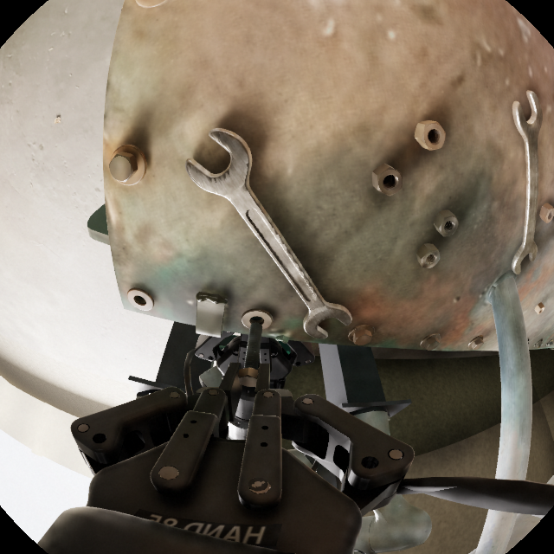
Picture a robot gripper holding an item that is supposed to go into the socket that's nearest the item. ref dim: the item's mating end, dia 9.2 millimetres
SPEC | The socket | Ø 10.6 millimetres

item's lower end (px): (256, 325)
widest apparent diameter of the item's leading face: 12 px
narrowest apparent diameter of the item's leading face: 8 px
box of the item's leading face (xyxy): [250, 321, 262, 329]
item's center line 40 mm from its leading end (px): (250, 373)
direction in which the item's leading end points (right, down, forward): [0.05, -0.62, 0.78]
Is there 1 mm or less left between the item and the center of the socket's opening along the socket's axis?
no
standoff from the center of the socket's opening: 6.0 mm
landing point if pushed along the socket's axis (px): (256, 319)
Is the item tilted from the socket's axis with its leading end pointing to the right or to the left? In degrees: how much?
right, 3°
